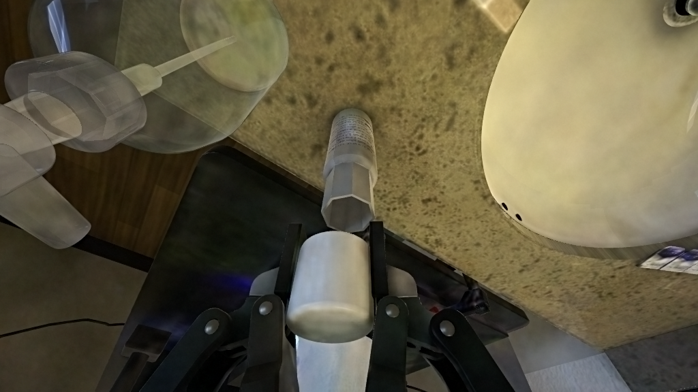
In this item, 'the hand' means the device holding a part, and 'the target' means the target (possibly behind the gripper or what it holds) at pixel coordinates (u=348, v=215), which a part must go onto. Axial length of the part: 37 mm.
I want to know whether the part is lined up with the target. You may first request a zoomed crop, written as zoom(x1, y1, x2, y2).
zoom(250, 140, 470, 360)
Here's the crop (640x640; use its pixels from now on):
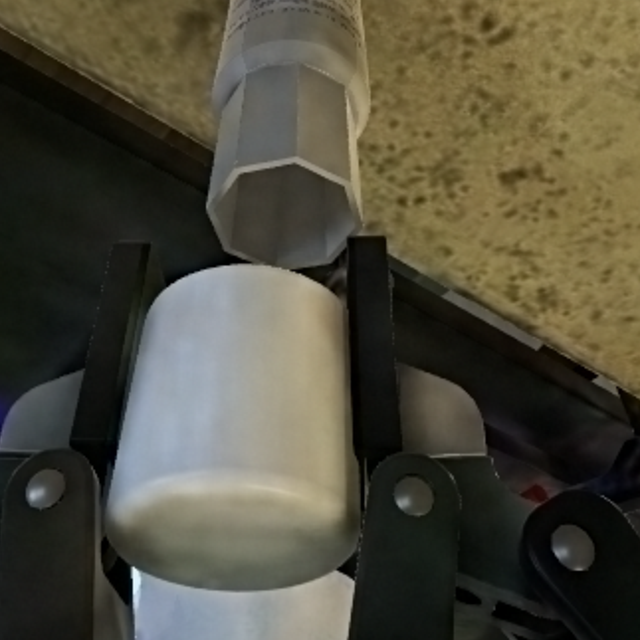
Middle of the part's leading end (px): (251, 326)
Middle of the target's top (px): (285, 218)
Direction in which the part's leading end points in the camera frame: [0.01, -0.64, 0.77]
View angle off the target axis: 43°
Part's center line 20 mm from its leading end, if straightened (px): (242, 433)
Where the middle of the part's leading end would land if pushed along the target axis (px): (258, 235)

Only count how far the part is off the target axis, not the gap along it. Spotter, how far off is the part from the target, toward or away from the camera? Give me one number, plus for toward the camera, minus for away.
-5 mm

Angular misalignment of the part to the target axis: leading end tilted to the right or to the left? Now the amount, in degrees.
Left, 1°

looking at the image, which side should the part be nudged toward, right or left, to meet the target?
right

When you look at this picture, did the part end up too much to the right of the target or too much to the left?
left
